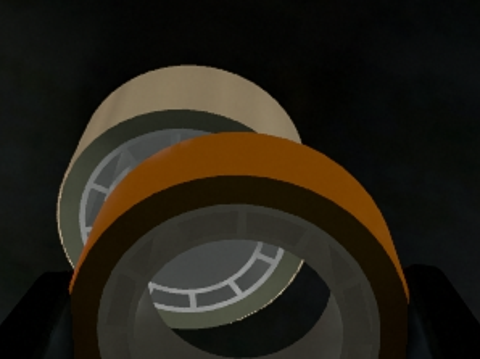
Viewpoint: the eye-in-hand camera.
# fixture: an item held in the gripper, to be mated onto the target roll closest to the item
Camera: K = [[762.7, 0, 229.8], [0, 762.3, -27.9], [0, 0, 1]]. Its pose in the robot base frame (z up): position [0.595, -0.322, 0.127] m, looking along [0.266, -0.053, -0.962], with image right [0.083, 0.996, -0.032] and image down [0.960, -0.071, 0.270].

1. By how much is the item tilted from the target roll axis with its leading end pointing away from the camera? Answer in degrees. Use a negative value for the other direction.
5
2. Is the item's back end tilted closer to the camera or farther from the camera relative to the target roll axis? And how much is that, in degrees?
5° closer
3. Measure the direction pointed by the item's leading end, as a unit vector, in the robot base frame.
[0.08, -0.01, -1.00]
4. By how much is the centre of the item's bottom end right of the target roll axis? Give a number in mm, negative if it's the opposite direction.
9
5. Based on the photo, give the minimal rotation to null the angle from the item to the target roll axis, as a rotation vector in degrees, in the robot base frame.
[1, 5, 0]
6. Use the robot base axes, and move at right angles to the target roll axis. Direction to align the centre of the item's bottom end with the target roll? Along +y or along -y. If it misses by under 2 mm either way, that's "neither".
-y
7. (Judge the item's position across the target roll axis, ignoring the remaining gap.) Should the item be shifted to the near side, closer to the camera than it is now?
No
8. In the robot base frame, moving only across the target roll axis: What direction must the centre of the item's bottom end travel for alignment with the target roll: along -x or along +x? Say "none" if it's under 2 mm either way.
+x
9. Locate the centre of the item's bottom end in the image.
(239, 276)
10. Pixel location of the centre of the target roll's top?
(183, 223)
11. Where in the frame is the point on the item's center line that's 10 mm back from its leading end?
(238, 323)
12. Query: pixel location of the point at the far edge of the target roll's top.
(174, 331)
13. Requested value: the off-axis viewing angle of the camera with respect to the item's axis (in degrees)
33
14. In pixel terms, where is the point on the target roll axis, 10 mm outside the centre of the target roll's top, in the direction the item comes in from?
(177, 262)
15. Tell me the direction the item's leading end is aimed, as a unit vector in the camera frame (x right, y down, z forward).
[0.03, -0.19, 0.98]
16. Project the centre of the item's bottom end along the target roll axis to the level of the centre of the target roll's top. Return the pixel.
(242, 197)
